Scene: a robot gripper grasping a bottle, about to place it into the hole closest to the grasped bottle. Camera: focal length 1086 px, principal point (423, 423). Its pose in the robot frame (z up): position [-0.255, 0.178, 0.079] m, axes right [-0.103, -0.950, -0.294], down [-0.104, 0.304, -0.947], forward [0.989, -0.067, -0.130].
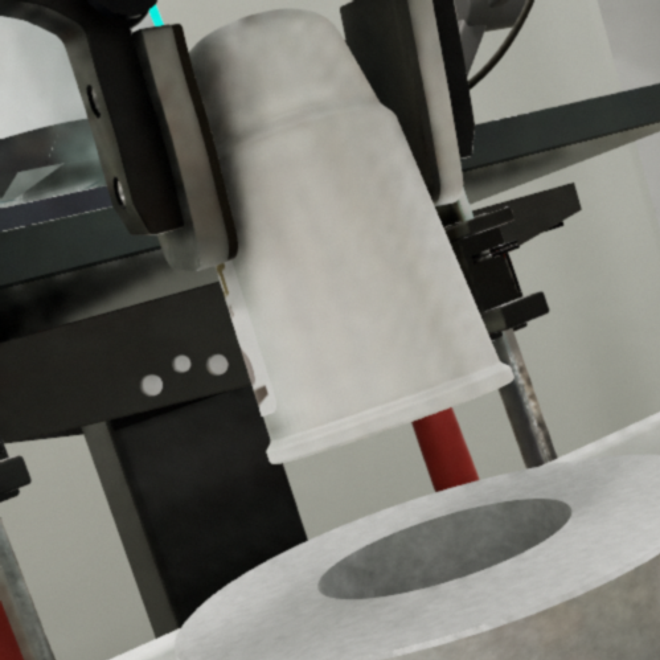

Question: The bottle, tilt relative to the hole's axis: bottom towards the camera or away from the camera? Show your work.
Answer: If it were straight, the bottle would be seen about 83° from end-on
It's seen about 88° from end-on
Its rear end leans 88 - 83 = 5° away from the camera, so its bottom points towards the camera
Answer: towards
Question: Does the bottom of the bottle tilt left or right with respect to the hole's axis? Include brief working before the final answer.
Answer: Bottom at (393, 421)
50 mm back along its center line: (297, 149)
If it were straight, that would be at (305, 142)
The difference has a component of 9.8 px left
At about 5.84 px/mm, that's 9.8 / 5.84 = 1.7 mm
Its rear end leans asin(1.7 / 50) = 2° that way, so its bottom points right
Answer: right
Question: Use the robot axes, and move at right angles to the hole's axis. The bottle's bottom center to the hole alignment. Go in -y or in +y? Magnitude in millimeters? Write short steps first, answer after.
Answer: Move right ≈ 2.0 mm, along [-0.05, -1.00, 0.00]
Move away from the camera ≈ -1.2 mm, along [1.00, -0.05, 0.00]
y: 2.0 × -1.0 + -1.2 × -0.05 = -1.9 mm
Answer: -y, 1.9 mm
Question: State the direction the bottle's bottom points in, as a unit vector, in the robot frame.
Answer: [-0.08, -0.03, -1.00]
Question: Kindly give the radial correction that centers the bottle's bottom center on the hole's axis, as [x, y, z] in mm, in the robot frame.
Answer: [-1.3, -2.0, 0.0]
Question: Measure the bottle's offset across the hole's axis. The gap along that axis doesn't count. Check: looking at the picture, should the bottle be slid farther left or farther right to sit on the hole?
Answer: Farther right
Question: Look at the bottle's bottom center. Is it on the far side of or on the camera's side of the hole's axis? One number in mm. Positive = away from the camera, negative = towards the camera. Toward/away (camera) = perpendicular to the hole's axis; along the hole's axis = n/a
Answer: 1.2
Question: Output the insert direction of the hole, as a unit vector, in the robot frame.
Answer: [0.00, 0.00, -1.00]
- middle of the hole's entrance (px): (443, 545)
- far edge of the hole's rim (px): (434, 518)
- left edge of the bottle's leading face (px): (271, 464)
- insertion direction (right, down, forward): [0.29, 0.95, 0.13]
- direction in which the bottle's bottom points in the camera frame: [0.33, 0.94, 0.05]
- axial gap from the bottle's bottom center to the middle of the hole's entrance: 23.6 mm
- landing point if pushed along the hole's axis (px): (432, 547)
